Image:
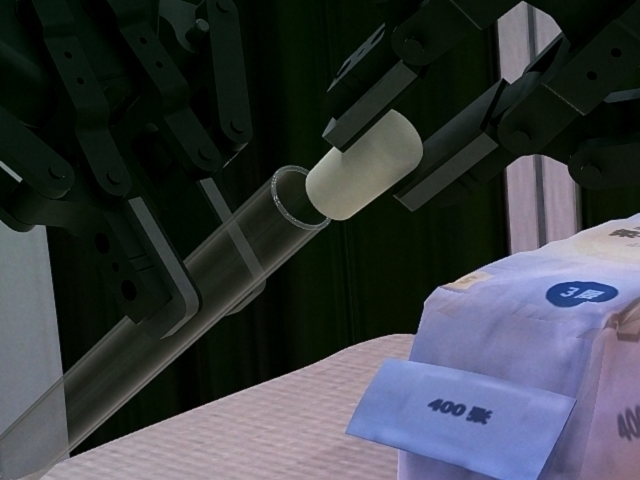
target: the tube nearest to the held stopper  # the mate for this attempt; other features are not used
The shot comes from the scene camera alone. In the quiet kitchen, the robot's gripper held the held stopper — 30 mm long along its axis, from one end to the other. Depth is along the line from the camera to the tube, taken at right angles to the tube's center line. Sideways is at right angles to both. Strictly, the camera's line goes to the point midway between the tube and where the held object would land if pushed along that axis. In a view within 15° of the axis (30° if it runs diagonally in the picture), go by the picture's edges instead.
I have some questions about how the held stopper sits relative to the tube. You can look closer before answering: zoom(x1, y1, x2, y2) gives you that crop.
zoom(210, 80, 450, 320)
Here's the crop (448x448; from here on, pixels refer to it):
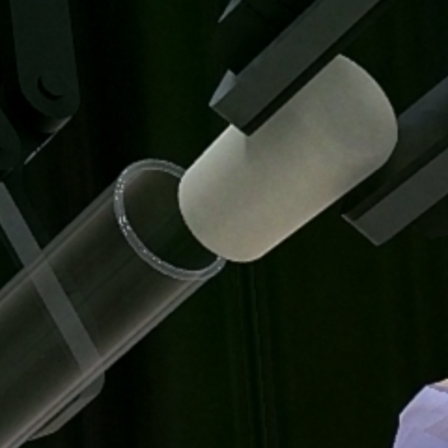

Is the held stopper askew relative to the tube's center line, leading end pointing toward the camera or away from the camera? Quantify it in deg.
Toward, 1°

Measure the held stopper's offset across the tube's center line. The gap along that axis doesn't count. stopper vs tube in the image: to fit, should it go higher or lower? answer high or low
high

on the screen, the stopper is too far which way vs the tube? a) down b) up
a

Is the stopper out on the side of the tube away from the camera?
No
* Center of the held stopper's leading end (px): (221, 216)
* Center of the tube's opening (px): (174, 217)
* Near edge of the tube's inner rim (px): (144, 244)
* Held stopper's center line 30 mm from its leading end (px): (346, 105)
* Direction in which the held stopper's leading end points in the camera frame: [-0.57, 0.50, 0.66]
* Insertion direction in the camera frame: [-0.55, 0.49, 0.67]
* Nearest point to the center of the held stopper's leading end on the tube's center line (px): (217, 178)
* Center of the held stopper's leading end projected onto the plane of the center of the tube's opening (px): (178, 254)
